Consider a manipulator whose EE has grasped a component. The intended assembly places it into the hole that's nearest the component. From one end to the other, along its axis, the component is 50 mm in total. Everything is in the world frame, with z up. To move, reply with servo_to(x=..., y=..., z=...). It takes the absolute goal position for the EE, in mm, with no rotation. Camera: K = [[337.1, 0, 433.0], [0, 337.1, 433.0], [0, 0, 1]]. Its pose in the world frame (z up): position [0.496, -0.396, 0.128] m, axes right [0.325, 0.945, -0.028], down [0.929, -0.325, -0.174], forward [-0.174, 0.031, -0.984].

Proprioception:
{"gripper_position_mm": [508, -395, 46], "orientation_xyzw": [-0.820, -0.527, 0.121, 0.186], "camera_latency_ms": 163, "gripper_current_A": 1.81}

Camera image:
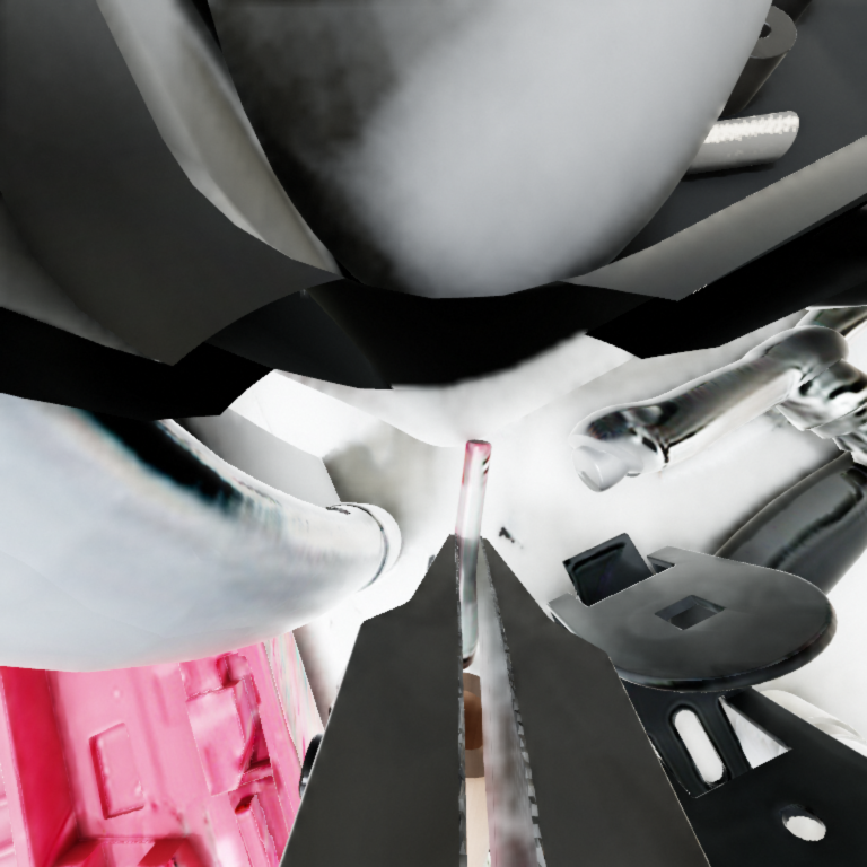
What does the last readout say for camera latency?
163 ms
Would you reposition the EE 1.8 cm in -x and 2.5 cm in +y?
servo_to(x=490, y=-370, z=46)
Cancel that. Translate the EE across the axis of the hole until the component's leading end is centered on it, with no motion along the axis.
servo_to(x=513, y=-394, z=55)
